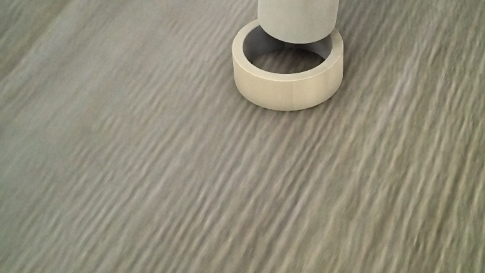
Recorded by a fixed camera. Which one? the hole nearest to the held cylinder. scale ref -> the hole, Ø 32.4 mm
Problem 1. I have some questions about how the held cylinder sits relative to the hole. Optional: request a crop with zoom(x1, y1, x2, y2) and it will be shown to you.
zoom(180, 0, 360, 180)
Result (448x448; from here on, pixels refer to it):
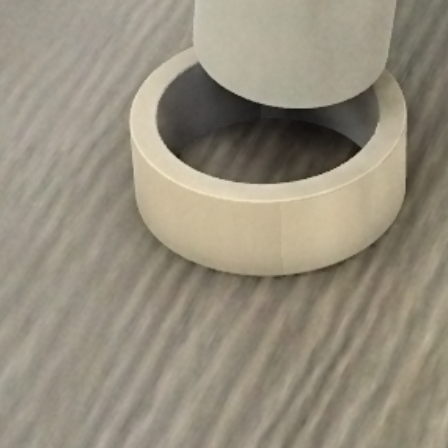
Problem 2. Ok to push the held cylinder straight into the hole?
Not yet. Tilt the held cylinder's tail end 6° left and 4° farther from the camera, pivoting on its lower end. Move the held cylinder 0.004 m left and 0.009 m closer to the camera. Then push it straight in.
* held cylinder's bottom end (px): [290, 44]
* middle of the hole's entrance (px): [267, 111]
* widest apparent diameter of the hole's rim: 222 px
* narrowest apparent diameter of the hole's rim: 137 px
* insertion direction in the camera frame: [0.06, 0.72, 0.69]
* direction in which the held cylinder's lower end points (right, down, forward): [-0.04, 0.67, 0.74]
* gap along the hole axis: 0.005 m
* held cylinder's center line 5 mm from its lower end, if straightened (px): [289, 16]
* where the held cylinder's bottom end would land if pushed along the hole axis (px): [291, 73]
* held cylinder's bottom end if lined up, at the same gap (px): [266, 82]
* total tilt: 7°
